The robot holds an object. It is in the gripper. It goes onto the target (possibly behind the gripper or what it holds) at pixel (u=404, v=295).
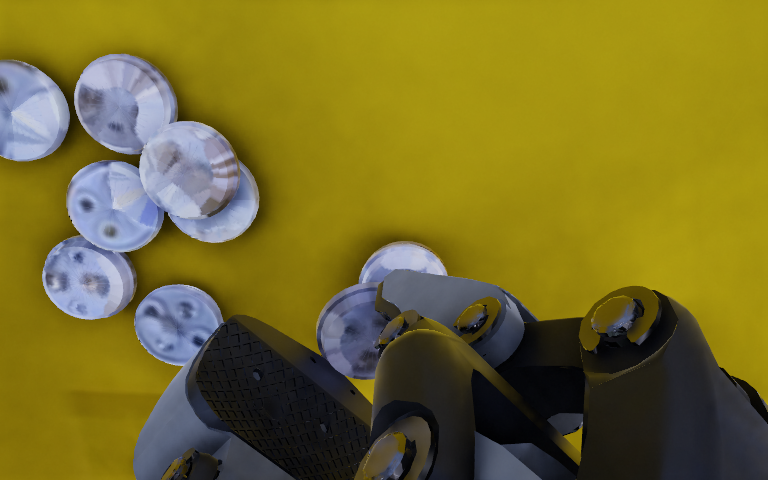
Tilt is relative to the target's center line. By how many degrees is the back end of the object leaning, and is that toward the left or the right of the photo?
11°, toward the right.
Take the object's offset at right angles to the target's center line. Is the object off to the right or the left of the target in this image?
The left
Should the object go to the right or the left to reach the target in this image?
The right
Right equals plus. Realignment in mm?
9 mm
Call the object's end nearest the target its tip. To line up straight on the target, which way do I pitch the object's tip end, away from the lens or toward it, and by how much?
Away from the lens, 8°
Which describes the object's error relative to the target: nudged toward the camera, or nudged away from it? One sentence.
It's nudged away from the camera.
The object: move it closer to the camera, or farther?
Closer
